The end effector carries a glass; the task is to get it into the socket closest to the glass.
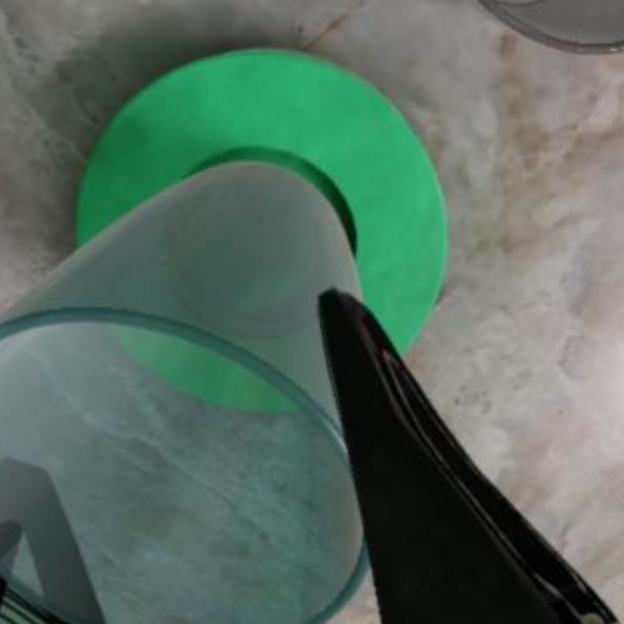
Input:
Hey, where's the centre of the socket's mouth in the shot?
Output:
[256, 245]
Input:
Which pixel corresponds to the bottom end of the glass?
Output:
[253, 249]
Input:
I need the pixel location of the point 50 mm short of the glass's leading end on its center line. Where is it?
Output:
[218, 331]
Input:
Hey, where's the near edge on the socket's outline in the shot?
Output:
[291, 152]
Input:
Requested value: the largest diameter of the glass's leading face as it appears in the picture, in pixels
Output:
185 px
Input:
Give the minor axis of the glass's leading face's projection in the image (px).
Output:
167 px
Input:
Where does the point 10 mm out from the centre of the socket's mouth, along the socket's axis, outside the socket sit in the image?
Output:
[252, 255]
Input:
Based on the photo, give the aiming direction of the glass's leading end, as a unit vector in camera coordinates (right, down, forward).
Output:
[0.22, -0.40, 0.89]
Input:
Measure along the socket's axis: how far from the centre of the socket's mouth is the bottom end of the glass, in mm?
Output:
3.3 mm
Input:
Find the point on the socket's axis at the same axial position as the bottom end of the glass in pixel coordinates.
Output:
[254, 249]
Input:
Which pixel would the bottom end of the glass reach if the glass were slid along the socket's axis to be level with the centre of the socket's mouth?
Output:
[254, 245]
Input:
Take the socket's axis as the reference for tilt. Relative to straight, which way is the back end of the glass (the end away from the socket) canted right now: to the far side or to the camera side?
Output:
Far side
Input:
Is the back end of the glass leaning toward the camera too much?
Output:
No
